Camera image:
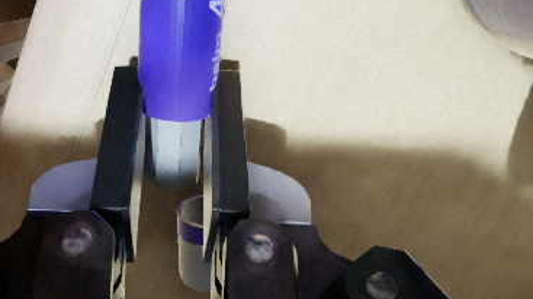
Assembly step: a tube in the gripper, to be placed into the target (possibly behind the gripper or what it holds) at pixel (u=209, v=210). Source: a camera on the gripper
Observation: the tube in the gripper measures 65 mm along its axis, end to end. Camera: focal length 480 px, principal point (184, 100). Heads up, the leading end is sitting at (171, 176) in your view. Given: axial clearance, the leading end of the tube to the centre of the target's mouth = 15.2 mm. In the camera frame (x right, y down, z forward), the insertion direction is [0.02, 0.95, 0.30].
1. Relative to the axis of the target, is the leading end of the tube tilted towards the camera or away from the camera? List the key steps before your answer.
Leading end at (171, 176)
30 mm back along its center line: (179, 56)
If it were straight, that would be at (167, 55)
The difference has a component of 1.2 px towards the camera
At about 0.97 px/mm, that's 1.2 / 0.97 = 1.2 mm
Its tail end leans asin(1.2 / 30) = 2° that way, so its leading end points away from the camera
So: Away

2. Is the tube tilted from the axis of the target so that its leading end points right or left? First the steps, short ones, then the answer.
Leading end at (171, 176)
30 mm back along its center line: (179, 56)
If it were straight, that would be at (167, 55)
The difference has a component of 12.1 px right
At about 4.5 px/mm, that's 12.1 / 4.5 = 2.7 mm
Its tail end leans asin(2.7 / 30) = 5° that way, so its leading end points left
So: Left

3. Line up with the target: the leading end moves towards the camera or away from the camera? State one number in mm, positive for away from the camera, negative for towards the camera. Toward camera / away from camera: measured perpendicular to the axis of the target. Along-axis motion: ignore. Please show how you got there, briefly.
Leading end at (171, 176), target at (209, 210)
Gap along the axis ≈ 15.2 mm
Pushed straight in, it lands at (173, 231)
Its miss has a component of 20.3 px towards the camera
Scale that way ≈ 2.07 px/mm
Offset = 20.3 / 2.07 = 9.8 mm
So: 9.8

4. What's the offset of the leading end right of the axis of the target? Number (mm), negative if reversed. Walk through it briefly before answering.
Leading end at (171, 176), target at (209, 210)
Gap along the axis ≈ 15.2 mm
Pushed straight in, it lands at (173, 231)
Its miss has a component of 36.8 px left
Scale that way ≈ 3.82 px/mm
Offset = 36.8 / 3.82 = 9.6 mm
So: -9.6

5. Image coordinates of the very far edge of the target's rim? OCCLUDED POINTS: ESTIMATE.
(208, 196)

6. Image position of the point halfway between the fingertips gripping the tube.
(176, 97)

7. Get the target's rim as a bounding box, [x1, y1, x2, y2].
[182, 196, 237, 225]

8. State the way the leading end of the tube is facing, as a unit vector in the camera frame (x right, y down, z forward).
[-0.07, 0.94, 0.34]

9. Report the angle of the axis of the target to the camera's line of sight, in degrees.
59°

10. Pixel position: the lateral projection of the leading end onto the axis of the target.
(209, 158)

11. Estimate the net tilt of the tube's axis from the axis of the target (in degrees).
6°
